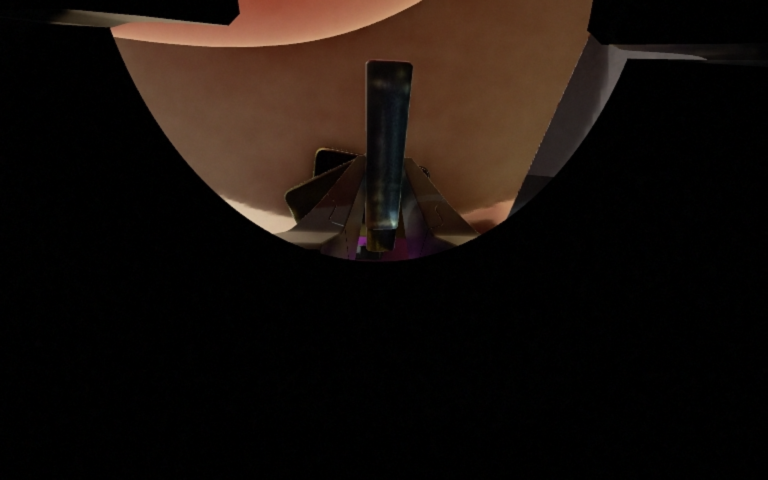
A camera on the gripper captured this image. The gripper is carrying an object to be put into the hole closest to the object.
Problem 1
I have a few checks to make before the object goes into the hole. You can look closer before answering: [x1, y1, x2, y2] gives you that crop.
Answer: [310, 130, 450, 270]
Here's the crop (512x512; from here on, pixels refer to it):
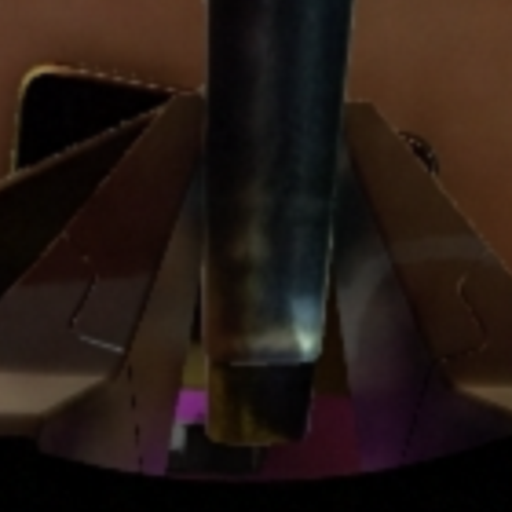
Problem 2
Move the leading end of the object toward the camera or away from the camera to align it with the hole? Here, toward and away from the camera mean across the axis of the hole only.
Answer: away
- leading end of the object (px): (256, 428)
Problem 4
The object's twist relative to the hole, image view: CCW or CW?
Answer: CCW
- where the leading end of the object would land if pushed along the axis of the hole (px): (255, 457)
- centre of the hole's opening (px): (203, 447)
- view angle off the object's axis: 50.1°
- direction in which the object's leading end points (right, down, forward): [-0.05, 0.78, 0.62]
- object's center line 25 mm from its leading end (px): (263, 295)
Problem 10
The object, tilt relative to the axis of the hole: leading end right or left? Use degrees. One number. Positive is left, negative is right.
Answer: +0.5
